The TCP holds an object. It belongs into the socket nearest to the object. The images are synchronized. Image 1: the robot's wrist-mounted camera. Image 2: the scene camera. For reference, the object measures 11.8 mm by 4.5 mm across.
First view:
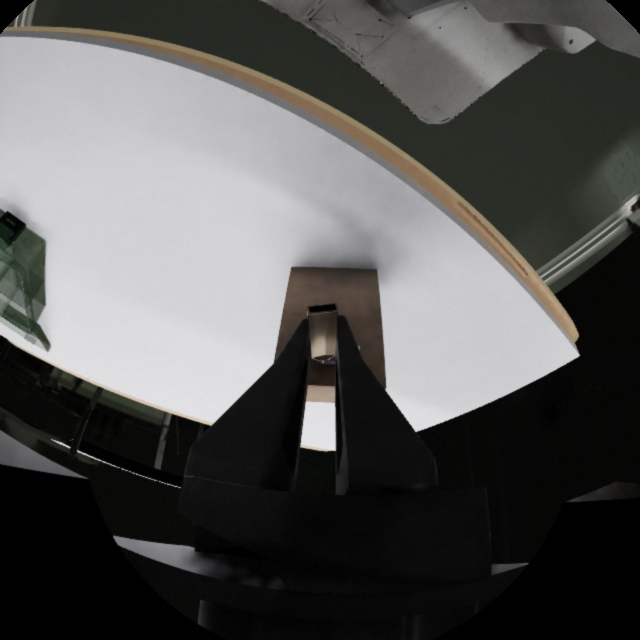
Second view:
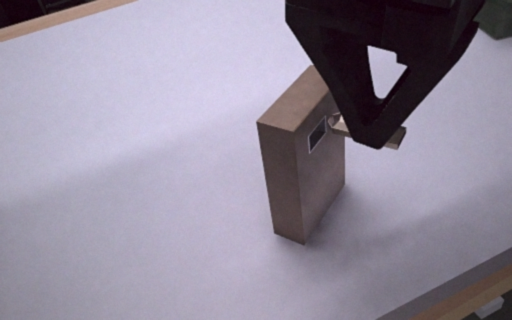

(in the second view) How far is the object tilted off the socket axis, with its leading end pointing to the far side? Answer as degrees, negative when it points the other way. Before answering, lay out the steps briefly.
Leading end at (330, 120)
30 mm back along its center line: (386, 135)
If it were straight, that would be at (386, 135)
The difference has a component of 0.2 px to the near side
At about 0.54 px/mm, that's 0.2 / 0.54 = 0.4 mm
Its rear end leans asin(0.4 / 30) = 1° that way, so its leading end points to the far side
=> +1
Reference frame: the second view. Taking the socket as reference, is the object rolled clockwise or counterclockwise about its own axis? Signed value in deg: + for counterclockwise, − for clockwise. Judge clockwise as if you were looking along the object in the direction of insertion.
+11
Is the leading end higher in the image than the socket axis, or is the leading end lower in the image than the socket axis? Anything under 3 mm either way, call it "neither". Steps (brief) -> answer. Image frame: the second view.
Leading end at (330, 120), socket at (317, 134)
Gap along the axis ≈ 3.0 mm
Pushed straight in, it lands at (324, 119)
Its miss has a component of 16.2 px toward the top of the picture
Scale that way ≈ 1.97 px/mm
Offset = 16.2 / 1.97 = 8.2 mm
=> higher
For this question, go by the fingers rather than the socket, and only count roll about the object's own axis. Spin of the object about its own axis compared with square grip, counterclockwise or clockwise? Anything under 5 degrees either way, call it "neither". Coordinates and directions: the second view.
counterclockwise
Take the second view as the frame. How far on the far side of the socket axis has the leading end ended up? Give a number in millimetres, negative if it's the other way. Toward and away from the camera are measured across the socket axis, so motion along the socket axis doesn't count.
+3.9
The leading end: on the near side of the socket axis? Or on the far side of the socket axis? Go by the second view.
far side
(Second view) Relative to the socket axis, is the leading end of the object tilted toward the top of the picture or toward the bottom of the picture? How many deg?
0 degrees
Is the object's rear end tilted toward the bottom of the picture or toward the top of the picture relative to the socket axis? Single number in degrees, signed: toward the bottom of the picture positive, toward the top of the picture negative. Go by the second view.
0
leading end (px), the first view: (323, 357)
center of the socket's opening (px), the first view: (340, 354)
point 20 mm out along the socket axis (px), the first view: (341, 331)
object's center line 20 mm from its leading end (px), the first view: (322, 333)
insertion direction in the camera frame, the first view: [0.02, 0.61, 0.79]
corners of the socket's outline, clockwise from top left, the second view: (325, 116), (325, 132), (310, 152), (308, 136)
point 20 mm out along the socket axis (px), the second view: (354, 144)
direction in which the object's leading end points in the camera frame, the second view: [-0.83, -0.27, 0.49]
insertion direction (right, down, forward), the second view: [-0.84, -0.27, 0.48]
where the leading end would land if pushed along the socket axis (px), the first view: (323, 360)
